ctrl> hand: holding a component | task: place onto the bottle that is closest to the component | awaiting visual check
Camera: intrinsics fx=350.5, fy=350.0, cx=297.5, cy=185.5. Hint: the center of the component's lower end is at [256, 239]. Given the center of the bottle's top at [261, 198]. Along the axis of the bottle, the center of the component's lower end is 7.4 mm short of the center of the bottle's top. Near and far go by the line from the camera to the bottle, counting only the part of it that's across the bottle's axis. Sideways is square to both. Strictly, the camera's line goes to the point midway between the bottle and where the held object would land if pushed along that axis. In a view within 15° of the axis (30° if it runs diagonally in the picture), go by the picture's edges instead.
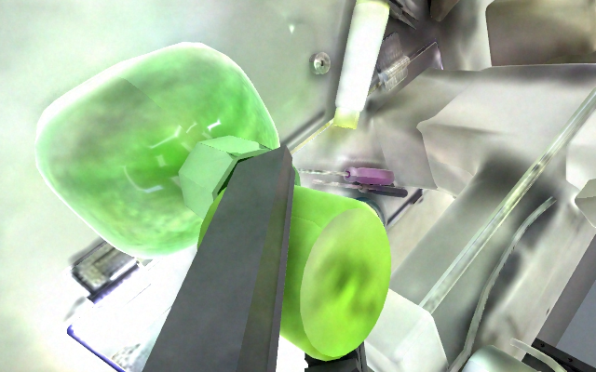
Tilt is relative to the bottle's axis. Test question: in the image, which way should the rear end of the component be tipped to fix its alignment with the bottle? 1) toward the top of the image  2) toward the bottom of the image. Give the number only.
2
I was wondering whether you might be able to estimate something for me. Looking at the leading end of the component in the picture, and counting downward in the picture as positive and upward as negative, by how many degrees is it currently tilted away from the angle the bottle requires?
+12°
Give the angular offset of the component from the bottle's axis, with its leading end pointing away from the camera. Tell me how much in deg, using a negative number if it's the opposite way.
-2
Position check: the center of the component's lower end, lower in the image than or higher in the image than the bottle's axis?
Lower
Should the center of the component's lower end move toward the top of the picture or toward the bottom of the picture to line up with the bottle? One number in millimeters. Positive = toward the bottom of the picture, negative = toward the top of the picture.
-11
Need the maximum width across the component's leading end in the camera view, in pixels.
139
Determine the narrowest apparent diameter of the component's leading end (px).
105
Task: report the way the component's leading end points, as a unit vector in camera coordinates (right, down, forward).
[-0.70, -0.07, 0.71]
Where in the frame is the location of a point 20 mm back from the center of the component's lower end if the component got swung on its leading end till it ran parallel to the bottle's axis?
[298, 270]
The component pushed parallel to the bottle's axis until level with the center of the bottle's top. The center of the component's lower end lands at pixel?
[243, 230]
